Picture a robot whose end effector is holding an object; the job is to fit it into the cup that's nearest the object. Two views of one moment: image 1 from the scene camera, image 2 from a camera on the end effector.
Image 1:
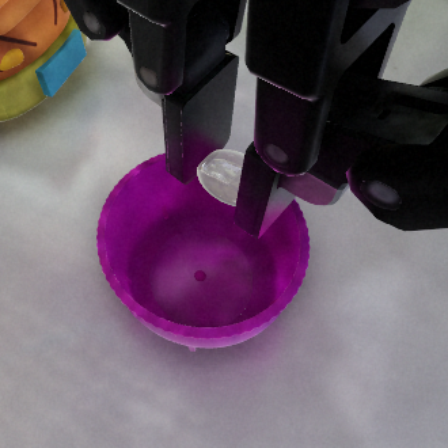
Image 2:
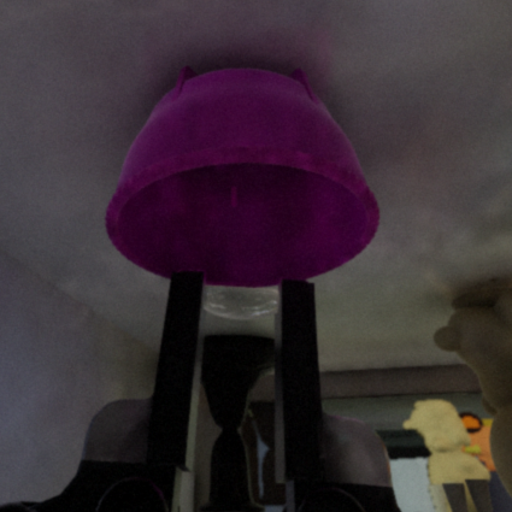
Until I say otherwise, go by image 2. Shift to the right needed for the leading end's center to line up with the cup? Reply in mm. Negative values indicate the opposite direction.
0.5
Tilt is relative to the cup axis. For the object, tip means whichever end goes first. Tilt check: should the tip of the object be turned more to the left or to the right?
left
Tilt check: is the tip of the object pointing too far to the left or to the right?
right
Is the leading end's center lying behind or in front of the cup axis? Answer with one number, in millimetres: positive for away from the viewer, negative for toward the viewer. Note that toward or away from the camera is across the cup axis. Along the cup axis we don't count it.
15.4
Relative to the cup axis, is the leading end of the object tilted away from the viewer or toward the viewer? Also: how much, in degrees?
22° toward
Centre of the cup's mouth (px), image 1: x=197, y=228
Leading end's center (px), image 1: x=231, y=183
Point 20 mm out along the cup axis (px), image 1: x=195, y=189
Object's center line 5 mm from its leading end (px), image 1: x=236, y=170
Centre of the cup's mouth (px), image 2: x=241, y=239
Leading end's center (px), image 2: x=240, y=287
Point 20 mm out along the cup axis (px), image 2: x=244, y=331
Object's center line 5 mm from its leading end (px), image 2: x=239, y=308
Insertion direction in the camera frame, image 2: [0.00, -0.81, 0.59]
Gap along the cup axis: 5.0 mm
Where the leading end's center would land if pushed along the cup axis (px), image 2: x=240, y=268
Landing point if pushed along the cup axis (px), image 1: x=230, y=193
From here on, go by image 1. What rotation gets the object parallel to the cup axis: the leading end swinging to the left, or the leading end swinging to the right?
Right
